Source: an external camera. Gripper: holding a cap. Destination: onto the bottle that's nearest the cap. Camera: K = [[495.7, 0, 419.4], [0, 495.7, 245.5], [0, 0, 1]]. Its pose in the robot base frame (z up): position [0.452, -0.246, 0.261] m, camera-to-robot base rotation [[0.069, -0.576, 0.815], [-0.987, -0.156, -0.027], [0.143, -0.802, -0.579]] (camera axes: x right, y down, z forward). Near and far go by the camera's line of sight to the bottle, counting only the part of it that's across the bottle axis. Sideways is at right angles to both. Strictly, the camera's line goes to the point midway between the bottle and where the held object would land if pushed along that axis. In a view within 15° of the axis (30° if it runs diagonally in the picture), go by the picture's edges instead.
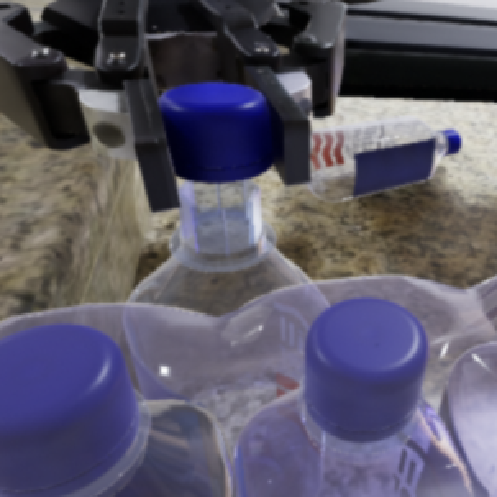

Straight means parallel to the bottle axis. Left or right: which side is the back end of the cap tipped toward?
Left
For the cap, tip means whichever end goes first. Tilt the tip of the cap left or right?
Left
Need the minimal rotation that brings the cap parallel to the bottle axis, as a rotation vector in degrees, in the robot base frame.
[4, -4, 0]
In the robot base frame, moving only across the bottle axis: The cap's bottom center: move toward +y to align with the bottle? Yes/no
yes
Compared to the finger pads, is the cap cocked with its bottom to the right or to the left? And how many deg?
3° left
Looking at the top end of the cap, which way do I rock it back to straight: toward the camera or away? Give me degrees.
Toward the camera, 5°
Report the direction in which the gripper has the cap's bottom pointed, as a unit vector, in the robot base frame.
[-0.07, -0.07, -1.00]
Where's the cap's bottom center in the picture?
[222, 163]
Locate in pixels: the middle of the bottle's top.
[219, 189]
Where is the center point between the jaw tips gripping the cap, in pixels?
[234, 168]
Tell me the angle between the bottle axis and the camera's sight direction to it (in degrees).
60
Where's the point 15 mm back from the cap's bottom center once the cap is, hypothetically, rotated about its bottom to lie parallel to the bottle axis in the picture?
[217, 114]
